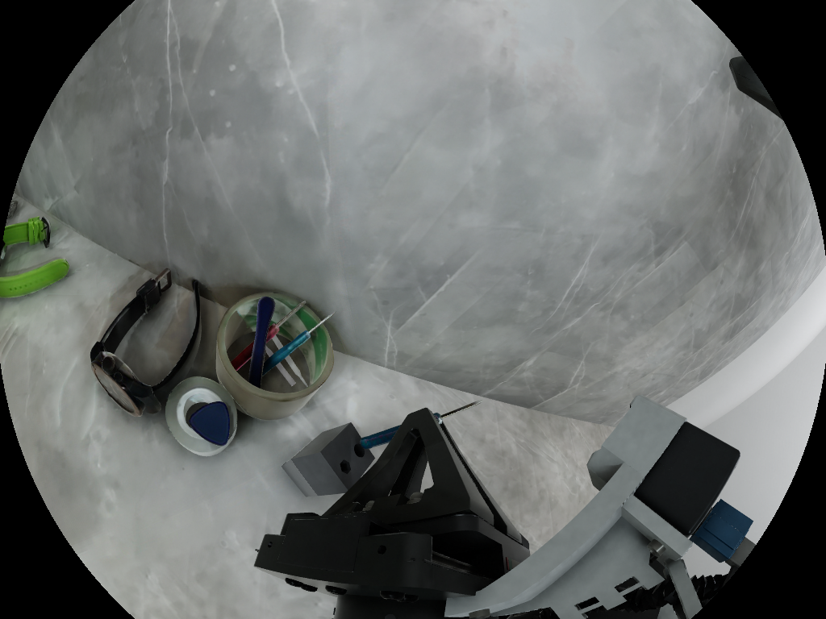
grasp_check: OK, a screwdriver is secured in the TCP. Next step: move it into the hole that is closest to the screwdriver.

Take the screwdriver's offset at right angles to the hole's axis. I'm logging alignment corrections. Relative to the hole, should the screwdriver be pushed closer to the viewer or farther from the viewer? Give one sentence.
It should be pushed closer to the viewer.

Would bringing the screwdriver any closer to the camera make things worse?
No
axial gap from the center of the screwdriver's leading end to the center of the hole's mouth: 1.1 mm
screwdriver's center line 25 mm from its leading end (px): x=395, y=433
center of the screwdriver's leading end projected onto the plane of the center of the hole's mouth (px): x=361, y=444
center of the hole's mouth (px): x=359, y=450

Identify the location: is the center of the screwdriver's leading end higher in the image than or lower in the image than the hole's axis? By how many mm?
3.6 mm higher
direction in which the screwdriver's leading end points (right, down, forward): [-0.84, 0.46, 0.30]
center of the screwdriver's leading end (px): x=362, y=443

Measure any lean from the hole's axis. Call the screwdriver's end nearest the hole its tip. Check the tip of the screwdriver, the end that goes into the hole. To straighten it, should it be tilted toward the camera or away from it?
Away from it

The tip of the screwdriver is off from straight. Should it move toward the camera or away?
away
